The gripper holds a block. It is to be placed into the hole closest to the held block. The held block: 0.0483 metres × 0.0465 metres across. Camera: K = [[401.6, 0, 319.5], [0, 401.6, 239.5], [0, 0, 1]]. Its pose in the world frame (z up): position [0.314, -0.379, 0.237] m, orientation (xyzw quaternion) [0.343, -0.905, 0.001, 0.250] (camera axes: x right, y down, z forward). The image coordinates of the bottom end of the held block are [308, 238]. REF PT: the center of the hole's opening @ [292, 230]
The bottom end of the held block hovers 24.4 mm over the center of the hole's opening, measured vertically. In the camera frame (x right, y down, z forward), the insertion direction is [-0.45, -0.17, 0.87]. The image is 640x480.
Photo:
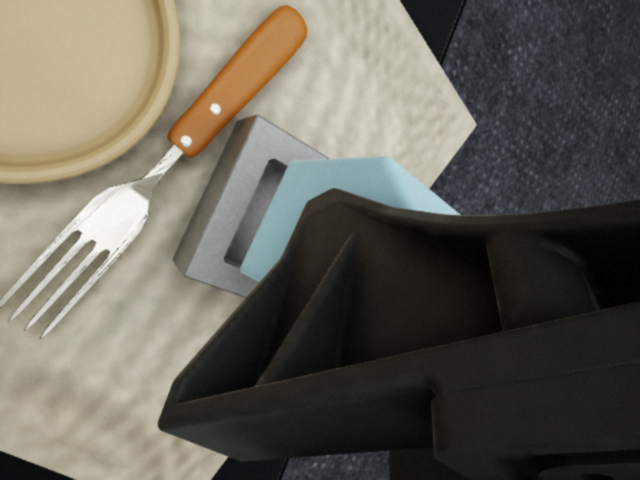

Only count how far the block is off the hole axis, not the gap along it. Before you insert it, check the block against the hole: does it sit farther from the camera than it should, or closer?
Closer

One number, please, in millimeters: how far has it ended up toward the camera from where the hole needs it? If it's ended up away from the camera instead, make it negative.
+3 mm

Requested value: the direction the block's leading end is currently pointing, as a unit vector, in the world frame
[0.07, 0.10, -0.99]

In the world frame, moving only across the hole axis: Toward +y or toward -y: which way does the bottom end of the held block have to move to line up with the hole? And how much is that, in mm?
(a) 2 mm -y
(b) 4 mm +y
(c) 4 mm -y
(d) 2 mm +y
a

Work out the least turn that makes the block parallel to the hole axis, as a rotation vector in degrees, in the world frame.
[-6, 4, 0]

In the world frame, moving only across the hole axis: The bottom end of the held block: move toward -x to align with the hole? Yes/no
yes

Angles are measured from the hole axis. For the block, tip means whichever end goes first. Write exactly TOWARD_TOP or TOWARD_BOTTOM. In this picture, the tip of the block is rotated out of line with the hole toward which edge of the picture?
TOWARD_BOTTOM

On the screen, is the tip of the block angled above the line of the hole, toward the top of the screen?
No

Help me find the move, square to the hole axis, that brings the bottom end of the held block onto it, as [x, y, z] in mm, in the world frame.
[-2.8, -1.7, 0.0]

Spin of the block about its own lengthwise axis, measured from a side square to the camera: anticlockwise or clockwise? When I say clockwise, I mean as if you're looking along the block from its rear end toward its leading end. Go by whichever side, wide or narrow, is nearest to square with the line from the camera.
clockwise

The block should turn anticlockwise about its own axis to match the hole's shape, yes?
yes

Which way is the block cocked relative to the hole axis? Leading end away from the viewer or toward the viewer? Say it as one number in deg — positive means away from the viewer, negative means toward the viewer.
-6

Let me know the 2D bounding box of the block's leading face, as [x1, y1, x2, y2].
[237, 158, 367, 308]

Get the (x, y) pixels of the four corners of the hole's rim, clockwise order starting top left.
[270, 156], [354, 203], [311, 296], [221, 261]

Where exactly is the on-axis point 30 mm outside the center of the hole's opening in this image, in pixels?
[321, 241]

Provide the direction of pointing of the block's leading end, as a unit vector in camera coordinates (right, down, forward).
[-0.56, -0.14, 0.82]

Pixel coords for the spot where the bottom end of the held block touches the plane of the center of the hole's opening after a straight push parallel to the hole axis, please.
[286, 229]

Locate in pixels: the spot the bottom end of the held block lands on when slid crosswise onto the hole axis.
[315, 239]
